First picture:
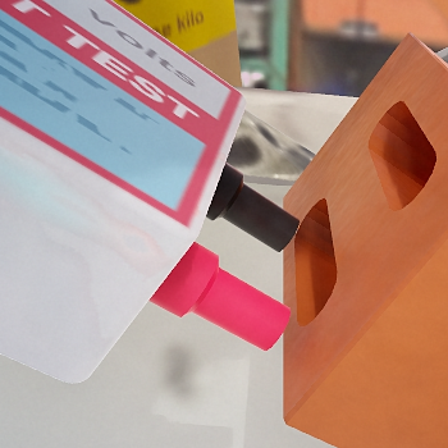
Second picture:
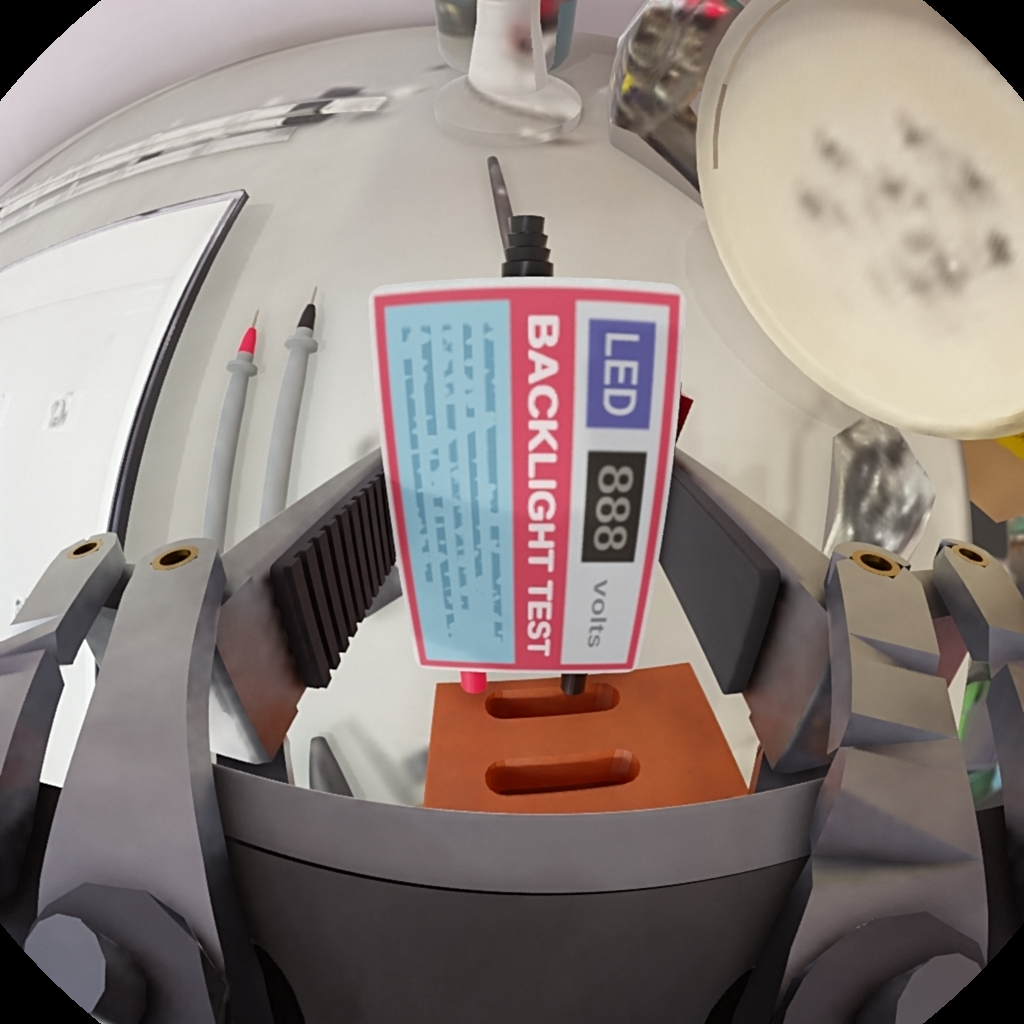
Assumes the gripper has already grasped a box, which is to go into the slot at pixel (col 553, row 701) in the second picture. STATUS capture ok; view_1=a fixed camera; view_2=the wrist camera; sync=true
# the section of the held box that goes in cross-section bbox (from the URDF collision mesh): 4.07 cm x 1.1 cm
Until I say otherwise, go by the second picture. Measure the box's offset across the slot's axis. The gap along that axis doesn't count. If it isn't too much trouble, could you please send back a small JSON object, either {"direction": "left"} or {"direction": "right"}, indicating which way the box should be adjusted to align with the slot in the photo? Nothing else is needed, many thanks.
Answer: {"direction": "right"}
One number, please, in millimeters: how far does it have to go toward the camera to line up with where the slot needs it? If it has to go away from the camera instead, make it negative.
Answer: +2.3 mm
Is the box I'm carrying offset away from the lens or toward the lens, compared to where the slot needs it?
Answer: It's offset away from the lens.
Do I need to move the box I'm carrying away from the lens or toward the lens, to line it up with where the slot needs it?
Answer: I need to move it toward the lens.
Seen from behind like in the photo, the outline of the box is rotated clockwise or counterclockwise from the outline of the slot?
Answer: clockwise
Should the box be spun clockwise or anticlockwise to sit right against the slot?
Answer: anticlockwise
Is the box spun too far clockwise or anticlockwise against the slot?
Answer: clockwise
